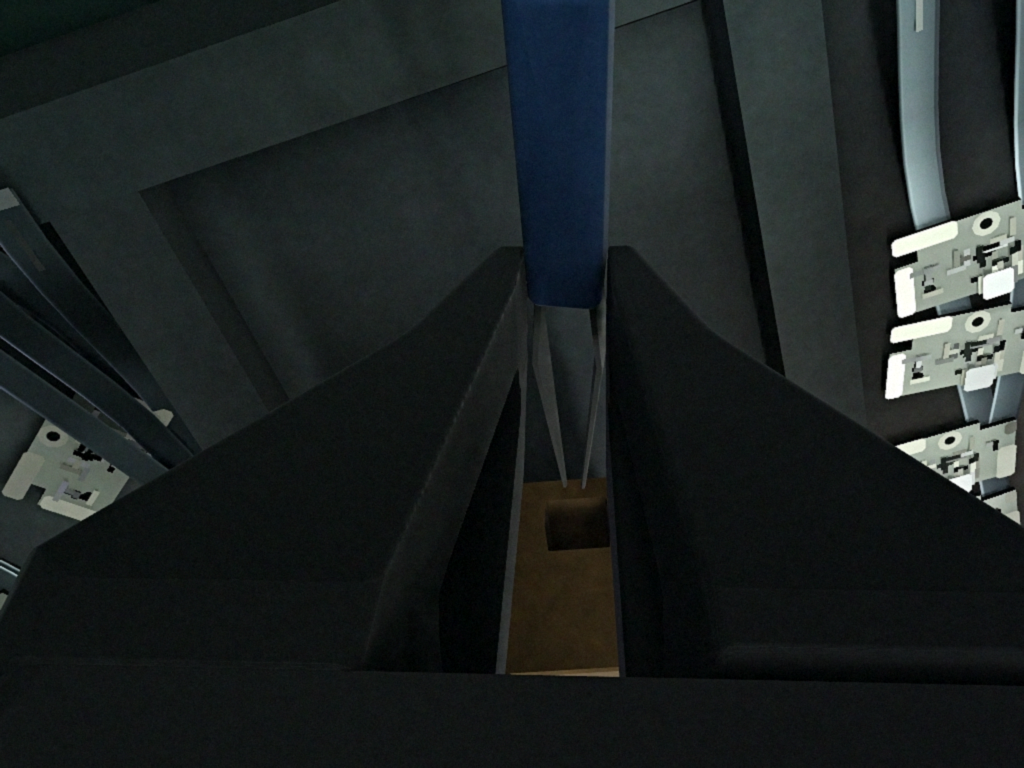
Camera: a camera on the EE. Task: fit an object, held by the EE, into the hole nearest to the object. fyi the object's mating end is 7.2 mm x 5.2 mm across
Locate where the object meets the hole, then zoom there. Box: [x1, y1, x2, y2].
[490, 350, 680, 540]
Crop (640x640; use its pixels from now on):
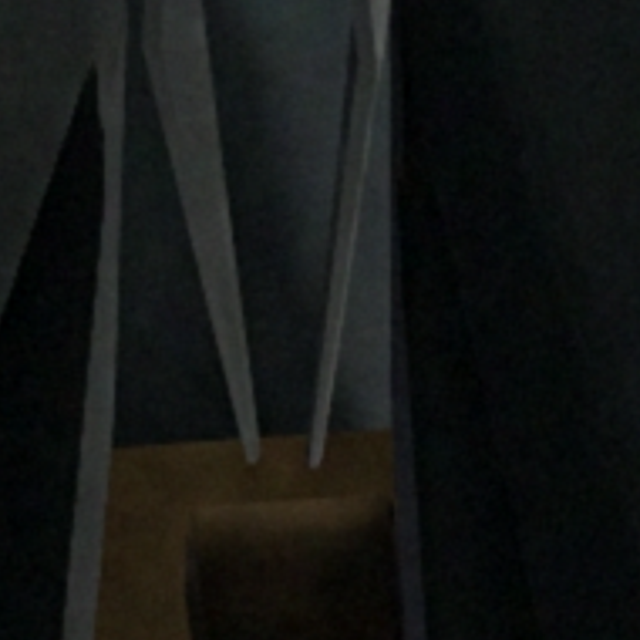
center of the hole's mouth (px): (294, 584)
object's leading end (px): (283, 456)
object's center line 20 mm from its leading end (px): (279, 291)
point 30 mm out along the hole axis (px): (273, 342)
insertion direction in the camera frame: [0.08, 0.48, 0.87]
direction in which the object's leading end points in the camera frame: [0.06, 0.45, 0.89]
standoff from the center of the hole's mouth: 17.0 mm
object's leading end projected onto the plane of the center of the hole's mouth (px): (294, 585)
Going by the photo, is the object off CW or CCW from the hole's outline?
It's off 9° CW.
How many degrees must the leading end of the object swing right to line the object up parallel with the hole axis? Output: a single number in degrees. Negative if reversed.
1
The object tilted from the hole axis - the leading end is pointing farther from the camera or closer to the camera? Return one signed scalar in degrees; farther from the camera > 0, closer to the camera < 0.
2
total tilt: 3 degrees
